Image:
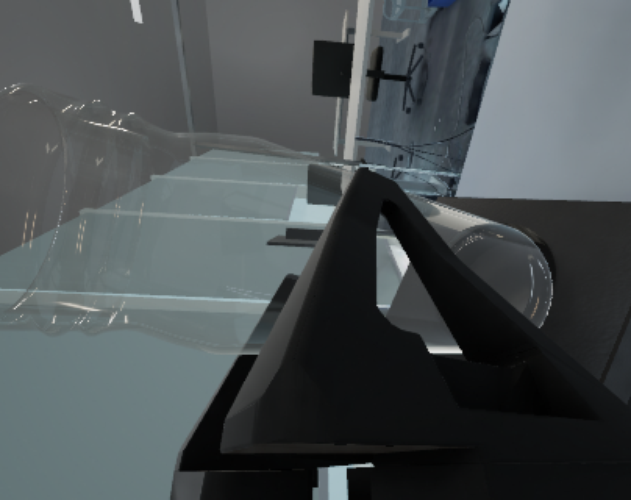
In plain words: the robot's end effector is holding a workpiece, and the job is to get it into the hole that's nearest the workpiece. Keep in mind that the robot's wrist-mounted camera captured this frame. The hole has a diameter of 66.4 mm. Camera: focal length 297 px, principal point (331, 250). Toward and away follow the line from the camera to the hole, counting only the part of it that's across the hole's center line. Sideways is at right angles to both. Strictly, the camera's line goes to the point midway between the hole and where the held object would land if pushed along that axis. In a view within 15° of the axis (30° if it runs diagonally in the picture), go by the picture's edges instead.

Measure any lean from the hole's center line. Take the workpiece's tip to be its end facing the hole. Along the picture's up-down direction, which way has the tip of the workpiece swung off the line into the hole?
Upward

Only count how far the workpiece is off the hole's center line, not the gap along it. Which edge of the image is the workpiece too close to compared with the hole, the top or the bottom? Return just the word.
bottom

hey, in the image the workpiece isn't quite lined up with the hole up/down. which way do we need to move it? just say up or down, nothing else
up

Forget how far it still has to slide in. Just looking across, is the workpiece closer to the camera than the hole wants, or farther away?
closer

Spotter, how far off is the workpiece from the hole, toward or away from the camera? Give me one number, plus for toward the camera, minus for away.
+10.8 mm
